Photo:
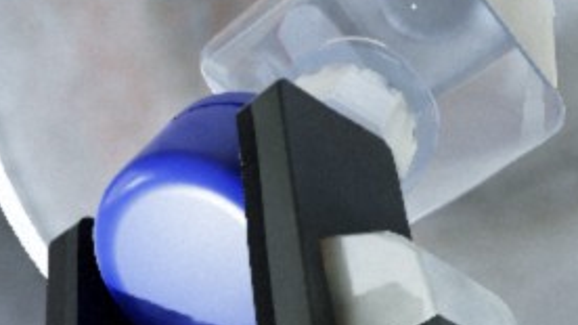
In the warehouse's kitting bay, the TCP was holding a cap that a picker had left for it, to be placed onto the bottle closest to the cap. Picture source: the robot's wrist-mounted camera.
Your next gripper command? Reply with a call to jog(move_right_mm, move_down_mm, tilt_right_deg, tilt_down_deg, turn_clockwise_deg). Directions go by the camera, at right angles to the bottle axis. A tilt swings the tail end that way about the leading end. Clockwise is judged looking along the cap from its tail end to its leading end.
jog(5.5, 3.7, 6, -7, 0)
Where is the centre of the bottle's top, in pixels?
x=324, y=165
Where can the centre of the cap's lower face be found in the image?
x=253, y=193
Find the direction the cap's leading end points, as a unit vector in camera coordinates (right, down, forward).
[0.43, -0.33, 0.84]
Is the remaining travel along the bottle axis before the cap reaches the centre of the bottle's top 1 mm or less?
No
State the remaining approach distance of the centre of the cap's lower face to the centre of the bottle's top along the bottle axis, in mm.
25.2 mm
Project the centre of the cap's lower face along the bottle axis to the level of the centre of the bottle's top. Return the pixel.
x=292, y=140
